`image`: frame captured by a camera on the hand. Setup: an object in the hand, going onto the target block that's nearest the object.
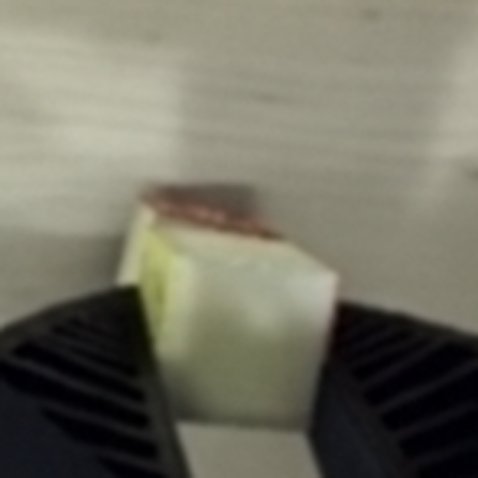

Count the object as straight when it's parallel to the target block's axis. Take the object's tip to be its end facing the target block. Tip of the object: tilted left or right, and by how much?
Left by 3°
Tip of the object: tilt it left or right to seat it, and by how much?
Right by 3°
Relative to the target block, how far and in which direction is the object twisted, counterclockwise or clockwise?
It's twisted 5° counterclockwise.
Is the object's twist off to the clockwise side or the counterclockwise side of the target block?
counterclockwise
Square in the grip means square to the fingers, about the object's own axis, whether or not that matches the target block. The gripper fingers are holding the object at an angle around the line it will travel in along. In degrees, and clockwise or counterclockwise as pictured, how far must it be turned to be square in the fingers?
6 degrees, counterclockwise
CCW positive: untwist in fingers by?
+6°
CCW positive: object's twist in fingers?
-6°
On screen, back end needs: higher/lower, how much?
Higher, 2°
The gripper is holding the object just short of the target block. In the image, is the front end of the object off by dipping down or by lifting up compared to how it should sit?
up
